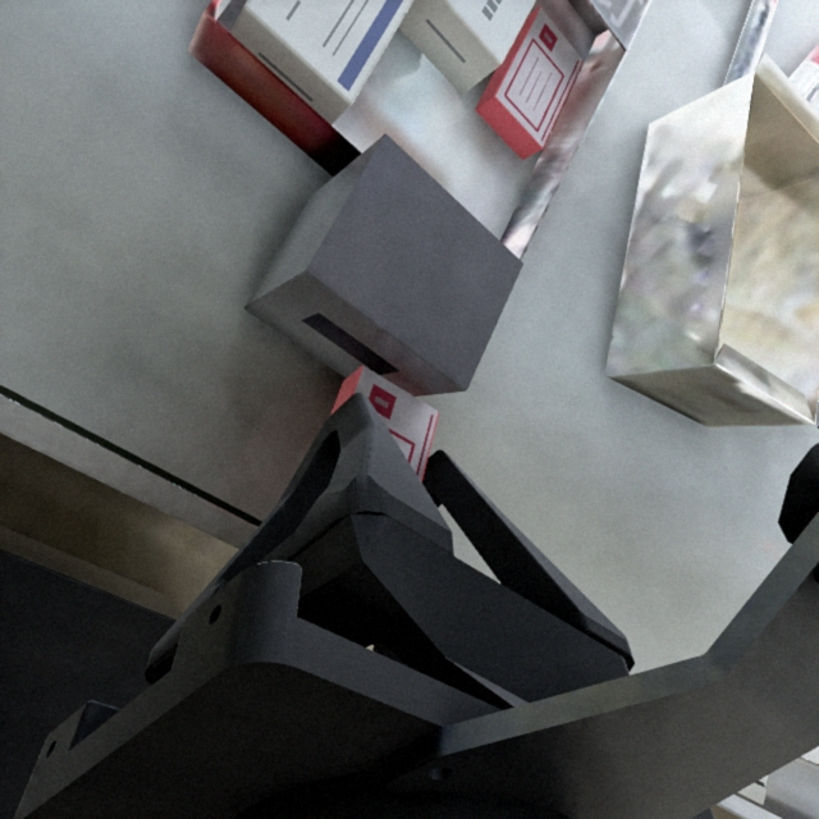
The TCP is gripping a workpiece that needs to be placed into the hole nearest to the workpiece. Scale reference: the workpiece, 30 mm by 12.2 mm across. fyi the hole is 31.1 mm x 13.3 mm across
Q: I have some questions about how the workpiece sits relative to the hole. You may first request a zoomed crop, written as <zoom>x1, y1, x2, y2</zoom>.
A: <zoom>240, 220, 520, 500</zoom>
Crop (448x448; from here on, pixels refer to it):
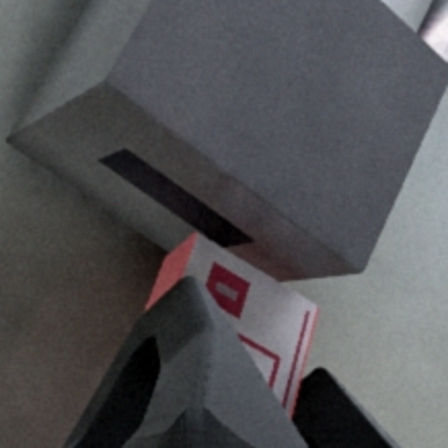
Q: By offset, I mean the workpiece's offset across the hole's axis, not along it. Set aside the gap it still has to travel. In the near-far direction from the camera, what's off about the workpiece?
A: It's too far from the camera.
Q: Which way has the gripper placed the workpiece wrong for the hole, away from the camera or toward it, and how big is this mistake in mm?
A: Away from the camera, 9.7 mm.
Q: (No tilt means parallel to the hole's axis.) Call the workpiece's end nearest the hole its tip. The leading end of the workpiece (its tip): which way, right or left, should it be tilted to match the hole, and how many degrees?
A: Right, 6°
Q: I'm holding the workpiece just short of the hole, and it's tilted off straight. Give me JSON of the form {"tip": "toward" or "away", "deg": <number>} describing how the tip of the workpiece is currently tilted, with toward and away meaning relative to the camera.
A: {"tip": "away", "deg": 17}
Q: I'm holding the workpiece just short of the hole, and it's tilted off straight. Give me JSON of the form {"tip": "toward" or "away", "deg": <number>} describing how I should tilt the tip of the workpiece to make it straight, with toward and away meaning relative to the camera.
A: {"tip": "toward", "deg": 17}
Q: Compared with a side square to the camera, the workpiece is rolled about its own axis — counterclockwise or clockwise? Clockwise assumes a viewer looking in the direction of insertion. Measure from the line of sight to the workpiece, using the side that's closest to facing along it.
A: clockwise
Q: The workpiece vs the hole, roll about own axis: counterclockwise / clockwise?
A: counterclockwise
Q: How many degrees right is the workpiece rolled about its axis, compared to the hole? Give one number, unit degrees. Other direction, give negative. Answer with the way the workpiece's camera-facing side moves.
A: -7
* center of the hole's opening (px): (177, 201)
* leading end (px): (243, 281)
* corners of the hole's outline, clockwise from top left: (97, 160), (126, 147), (257, 241), (222, 247)
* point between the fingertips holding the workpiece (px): (237, 345)
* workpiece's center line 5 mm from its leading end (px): (236, 301)
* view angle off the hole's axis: 69°
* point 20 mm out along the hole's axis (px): (129, 291)
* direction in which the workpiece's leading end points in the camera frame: [0.23, -0.80, 0.55]
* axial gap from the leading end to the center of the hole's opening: 5.2 mm
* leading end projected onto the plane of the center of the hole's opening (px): (254, 259)
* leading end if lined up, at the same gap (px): (165, 224)
